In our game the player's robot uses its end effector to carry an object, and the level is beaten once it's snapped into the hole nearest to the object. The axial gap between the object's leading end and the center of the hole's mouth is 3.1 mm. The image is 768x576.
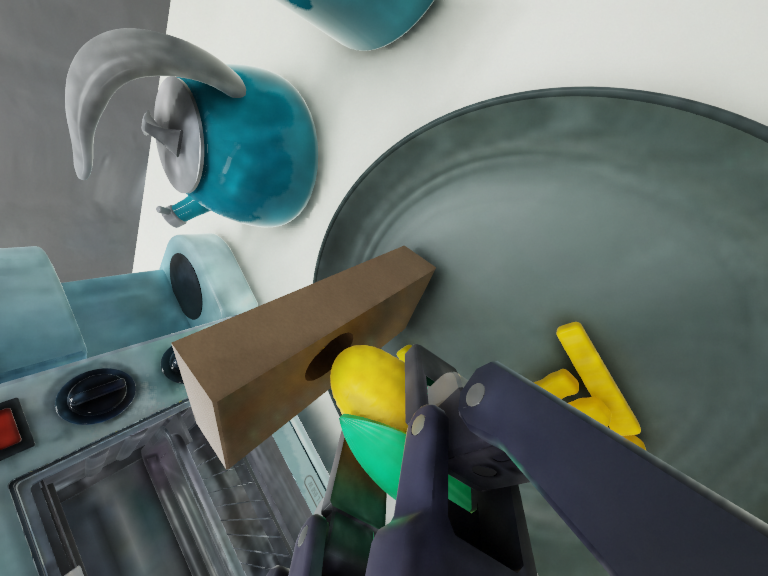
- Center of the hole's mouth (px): x=330, y=356
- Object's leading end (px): x=339, y=354
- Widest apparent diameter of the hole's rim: 65 px
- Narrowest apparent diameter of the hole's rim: 21 px
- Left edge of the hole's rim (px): x=306, y=380
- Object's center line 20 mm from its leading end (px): x=372, y=387
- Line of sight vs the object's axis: 74.8°
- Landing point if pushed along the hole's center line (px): x=335, y=350
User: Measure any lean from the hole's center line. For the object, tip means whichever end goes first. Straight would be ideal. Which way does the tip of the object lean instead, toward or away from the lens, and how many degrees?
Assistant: Toward the lens, 3.5°
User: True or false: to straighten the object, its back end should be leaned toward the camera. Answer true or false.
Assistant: true
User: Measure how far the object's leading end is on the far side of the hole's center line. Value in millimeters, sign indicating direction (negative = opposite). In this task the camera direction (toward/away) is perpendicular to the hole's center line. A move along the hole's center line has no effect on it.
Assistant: -1.8
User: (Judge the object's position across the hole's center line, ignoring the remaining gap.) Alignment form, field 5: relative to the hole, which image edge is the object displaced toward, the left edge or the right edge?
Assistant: Right edge
